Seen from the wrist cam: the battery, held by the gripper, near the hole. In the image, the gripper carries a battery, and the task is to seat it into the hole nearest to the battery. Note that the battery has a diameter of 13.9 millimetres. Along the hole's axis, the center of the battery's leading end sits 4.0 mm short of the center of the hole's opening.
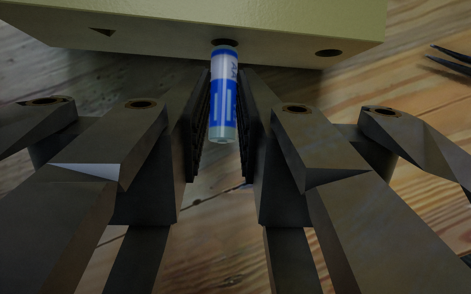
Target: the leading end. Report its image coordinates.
x=224, y=51
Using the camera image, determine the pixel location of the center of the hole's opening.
x=224, y=43
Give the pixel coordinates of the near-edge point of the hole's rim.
x=224, y=38
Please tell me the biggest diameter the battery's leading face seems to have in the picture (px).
27 px
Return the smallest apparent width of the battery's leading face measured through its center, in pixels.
14 px
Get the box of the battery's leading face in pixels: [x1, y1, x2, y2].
[211, 44, 237, 57]
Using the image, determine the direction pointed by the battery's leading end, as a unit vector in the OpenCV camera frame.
[0.02, -0.99, 0.15]
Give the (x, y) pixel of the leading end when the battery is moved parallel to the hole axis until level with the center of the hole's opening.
x=224, y=43
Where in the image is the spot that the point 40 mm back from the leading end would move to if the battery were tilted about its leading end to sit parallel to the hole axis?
x=221, y=127
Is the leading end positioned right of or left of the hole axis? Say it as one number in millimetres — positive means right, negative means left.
0
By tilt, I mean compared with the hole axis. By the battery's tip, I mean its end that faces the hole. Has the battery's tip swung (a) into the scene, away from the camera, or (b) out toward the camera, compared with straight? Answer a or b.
a
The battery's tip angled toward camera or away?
away
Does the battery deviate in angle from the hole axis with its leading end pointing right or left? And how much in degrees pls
left, 1 deg
